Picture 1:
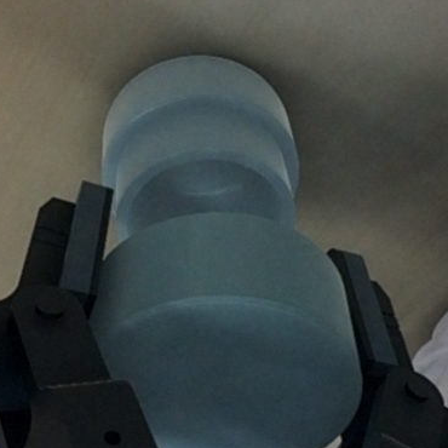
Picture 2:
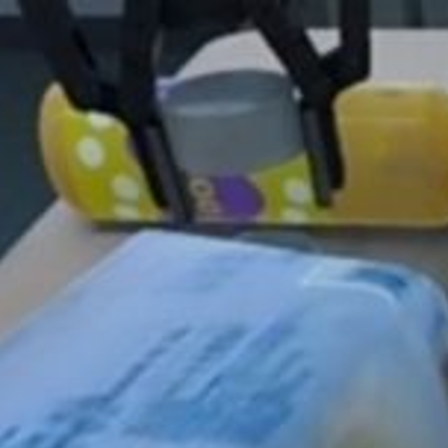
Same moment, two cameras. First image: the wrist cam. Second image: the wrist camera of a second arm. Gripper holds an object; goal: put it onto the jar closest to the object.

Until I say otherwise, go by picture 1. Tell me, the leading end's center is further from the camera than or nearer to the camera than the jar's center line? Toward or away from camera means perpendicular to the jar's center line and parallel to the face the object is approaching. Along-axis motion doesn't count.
nearer
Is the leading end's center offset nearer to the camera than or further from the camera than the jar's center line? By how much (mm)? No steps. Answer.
nearer, 5.3 mm
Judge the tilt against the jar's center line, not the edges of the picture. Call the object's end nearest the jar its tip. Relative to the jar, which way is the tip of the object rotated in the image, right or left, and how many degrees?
Right, 3 degrees
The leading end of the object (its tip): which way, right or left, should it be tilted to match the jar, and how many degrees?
Left, 3°
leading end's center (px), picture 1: [216, 312]
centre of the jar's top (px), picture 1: [206, 224]
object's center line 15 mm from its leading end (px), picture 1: [218, 368]
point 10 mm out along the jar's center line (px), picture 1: [209, 251]
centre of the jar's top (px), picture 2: [266, 248]
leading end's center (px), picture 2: [242, 152]
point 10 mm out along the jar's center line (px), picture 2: [260, 223]
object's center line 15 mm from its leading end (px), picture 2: [231, 112]
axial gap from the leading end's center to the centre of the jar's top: 35.8 mm
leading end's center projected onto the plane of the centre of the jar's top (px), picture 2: [261, 244]
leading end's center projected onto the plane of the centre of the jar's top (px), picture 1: [204, 207]
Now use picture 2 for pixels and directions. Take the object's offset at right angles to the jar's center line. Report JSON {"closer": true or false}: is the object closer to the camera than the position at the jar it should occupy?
{"closer": false}
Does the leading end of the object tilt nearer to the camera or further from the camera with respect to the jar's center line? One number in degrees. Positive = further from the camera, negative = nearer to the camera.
1
